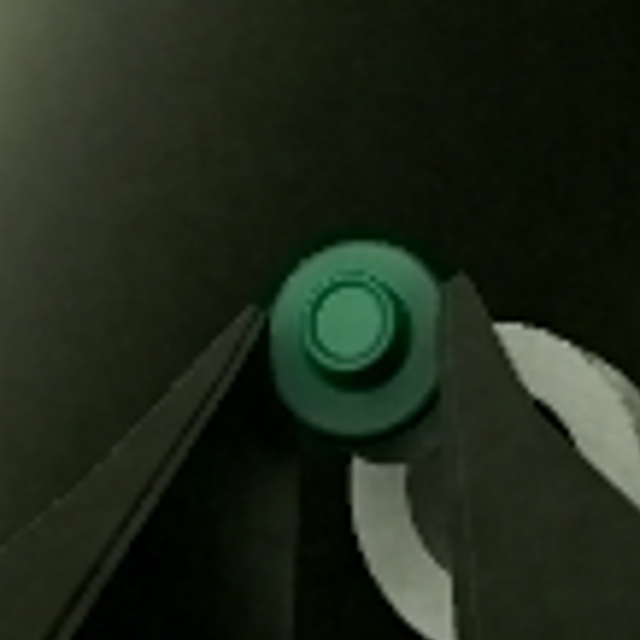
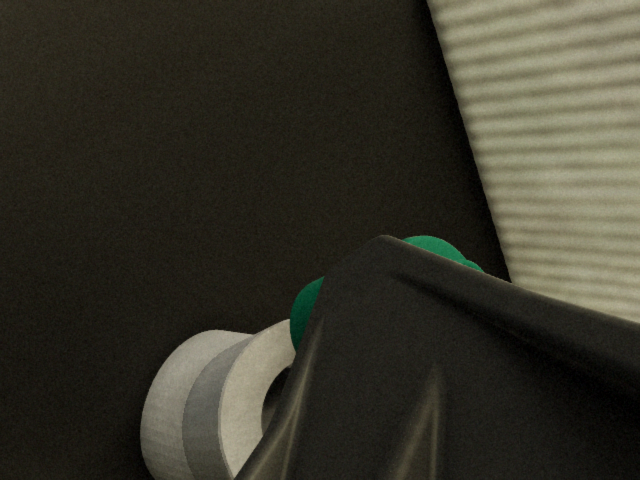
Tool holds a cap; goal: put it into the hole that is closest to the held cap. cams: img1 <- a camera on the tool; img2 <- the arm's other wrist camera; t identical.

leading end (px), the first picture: [390, 386]
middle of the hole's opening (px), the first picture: [493, 484]
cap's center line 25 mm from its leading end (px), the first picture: [352, 329]
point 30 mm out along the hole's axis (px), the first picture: [416, 485]
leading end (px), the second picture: [331, 330]
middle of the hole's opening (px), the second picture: [321, 419]
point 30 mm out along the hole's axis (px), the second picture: [410, 408]
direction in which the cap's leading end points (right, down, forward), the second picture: [-0.59, 0.28, 0.76]
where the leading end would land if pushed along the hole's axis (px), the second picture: [307, 340]
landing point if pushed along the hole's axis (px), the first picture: [418, 391]
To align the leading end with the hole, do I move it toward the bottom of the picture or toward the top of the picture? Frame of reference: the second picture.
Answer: down
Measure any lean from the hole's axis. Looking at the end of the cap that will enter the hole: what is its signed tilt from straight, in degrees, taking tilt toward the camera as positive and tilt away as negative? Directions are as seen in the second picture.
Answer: 13°
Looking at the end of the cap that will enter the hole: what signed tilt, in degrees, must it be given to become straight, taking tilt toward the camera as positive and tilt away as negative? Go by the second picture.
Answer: -13°
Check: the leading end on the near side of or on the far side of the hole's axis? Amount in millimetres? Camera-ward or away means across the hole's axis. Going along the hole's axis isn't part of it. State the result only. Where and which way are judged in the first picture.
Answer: far side, 10.1 mm
